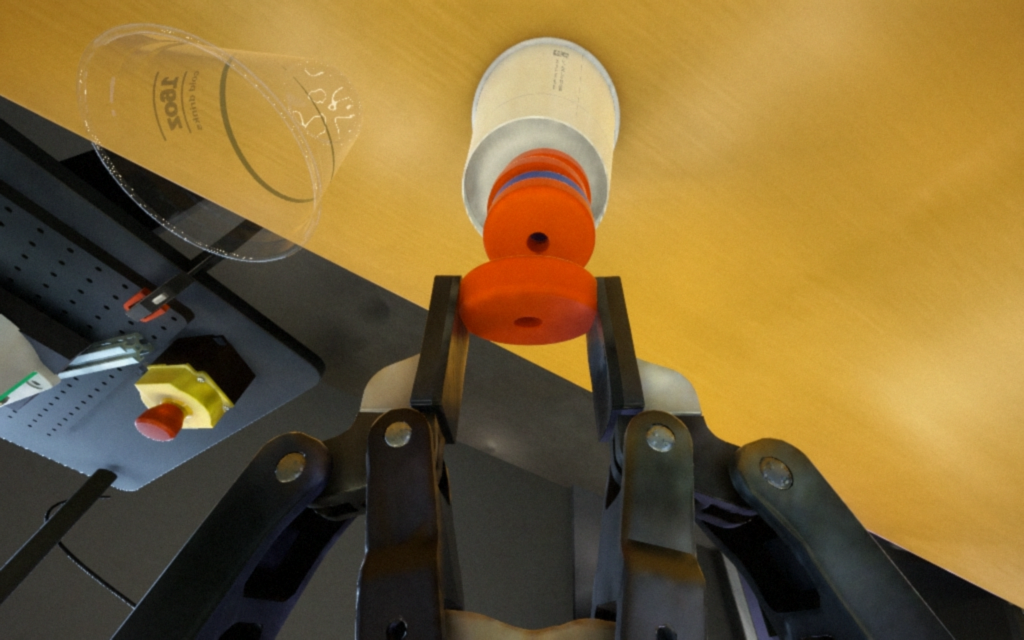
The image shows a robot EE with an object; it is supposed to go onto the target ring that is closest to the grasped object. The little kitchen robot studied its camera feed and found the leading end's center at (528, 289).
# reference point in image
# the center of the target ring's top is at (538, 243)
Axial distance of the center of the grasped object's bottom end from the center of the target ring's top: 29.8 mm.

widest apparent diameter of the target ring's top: 112 px
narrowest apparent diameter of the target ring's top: 100 px
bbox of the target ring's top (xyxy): [482, 188, 594, 289]
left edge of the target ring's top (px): (482, 237)
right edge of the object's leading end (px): (597, 290)
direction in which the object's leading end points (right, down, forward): [0.02, -0.92, 0.40]
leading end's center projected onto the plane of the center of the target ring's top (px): (534, 237)
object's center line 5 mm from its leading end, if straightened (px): (527, 300)
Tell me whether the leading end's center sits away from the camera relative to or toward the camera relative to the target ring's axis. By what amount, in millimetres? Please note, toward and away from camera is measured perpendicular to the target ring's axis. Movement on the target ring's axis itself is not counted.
toward, 2 mm
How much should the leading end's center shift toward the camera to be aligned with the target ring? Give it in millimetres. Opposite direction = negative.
-2
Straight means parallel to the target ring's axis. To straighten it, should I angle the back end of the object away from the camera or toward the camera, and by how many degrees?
Toward the camera, 27 degrees
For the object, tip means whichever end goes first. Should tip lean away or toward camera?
away
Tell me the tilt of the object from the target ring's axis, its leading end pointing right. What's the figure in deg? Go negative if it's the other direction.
-6
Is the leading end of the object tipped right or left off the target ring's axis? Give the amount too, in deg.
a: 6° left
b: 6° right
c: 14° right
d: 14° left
a
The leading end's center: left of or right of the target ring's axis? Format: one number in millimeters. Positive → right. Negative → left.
-1
